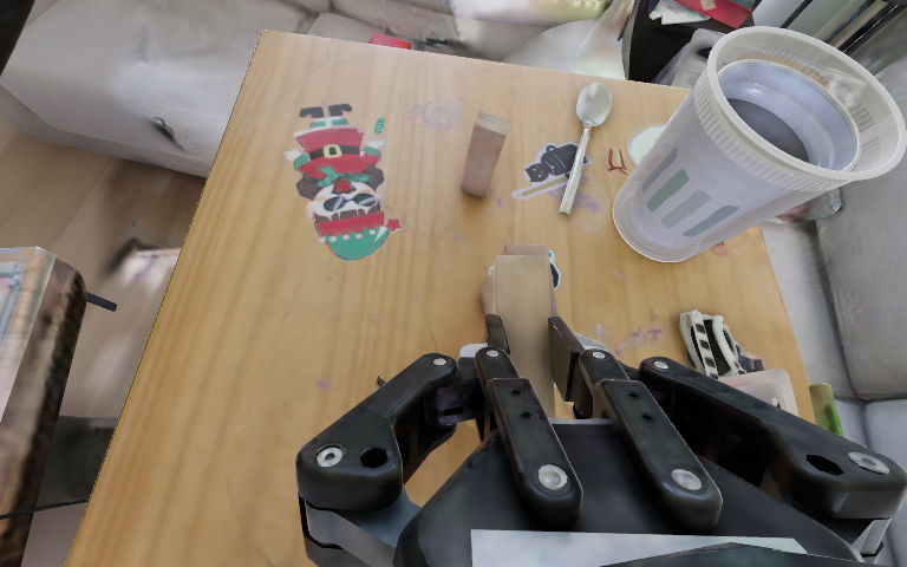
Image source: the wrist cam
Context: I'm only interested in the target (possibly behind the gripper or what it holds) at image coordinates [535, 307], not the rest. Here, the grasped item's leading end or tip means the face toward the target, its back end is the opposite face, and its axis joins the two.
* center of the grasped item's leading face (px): (518, 338)
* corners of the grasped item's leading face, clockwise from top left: (492, 264), (540, 265), (547, 421), (494, 420)
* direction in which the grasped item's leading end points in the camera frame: [0.01, 0.26, 0.96]
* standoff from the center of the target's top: 8 mm
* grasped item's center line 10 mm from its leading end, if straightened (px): (524, 333)
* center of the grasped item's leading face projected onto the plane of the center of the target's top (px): (514, 342)
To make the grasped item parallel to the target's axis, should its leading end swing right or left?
left
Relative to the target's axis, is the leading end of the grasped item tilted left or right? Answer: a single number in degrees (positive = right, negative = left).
7
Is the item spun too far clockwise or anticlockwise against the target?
clockwise
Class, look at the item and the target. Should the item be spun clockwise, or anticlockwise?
anticlockwise
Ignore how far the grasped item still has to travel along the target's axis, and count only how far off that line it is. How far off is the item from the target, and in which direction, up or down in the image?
19 mm down
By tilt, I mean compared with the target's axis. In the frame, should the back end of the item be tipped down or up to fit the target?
up
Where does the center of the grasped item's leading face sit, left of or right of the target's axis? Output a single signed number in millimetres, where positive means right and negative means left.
-13
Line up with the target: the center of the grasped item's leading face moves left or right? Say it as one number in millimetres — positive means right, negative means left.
13
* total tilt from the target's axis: 10°
